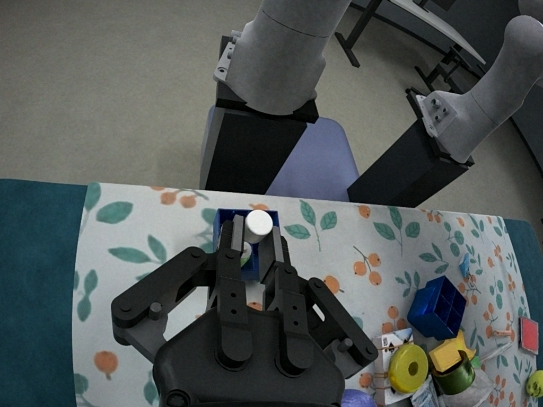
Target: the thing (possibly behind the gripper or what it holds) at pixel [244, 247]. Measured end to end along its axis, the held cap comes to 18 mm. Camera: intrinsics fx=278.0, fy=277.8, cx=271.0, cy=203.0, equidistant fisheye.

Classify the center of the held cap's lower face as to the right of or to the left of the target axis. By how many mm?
3.8 mm left

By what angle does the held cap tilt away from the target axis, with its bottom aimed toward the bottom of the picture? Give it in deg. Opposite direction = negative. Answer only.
-1.8

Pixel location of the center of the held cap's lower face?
(251, 231)

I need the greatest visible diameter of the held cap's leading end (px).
26

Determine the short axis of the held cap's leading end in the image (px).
23

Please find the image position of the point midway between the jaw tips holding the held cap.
(252, 237)

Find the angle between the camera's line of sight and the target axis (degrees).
23.5

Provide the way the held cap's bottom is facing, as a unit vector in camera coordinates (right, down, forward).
[-0.36, 0.42, 0.83]

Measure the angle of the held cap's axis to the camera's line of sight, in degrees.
26.7

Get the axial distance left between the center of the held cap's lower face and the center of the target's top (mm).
36.5

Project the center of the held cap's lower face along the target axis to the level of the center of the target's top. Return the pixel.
(240, 248)
